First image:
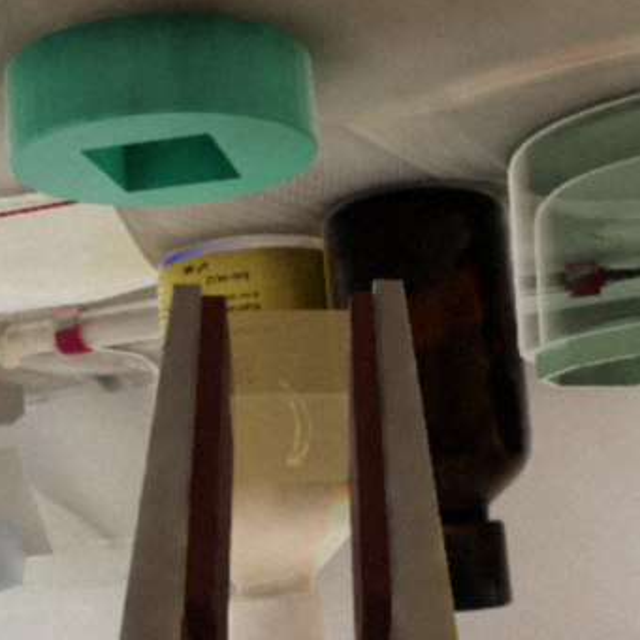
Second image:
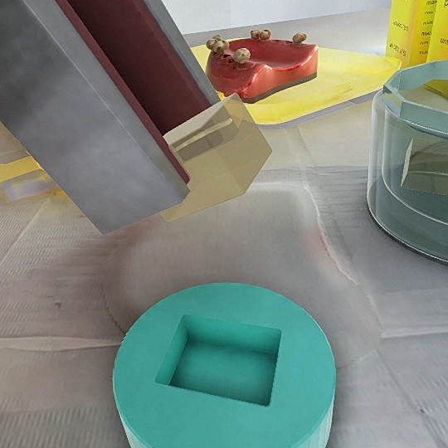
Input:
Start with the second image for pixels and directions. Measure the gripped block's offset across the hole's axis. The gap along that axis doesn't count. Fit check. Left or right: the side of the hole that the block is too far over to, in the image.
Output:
Right
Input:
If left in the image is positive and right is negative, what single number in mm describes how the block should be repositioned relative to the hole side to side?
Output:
+3.1 mm
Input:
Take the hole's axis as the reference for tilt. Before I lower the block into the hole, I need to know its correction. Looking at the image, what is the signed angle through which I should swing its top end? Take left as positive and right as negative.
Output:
-28°
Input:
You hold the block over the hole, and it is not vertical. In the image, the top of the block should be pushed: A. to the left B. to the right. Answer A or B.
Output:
B
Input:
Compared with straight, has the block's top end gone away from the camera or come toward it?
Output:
Away
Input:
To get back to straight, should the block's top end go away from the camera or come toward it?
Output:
Toward
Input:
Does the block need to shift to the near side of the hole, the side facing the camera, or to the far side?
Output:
near
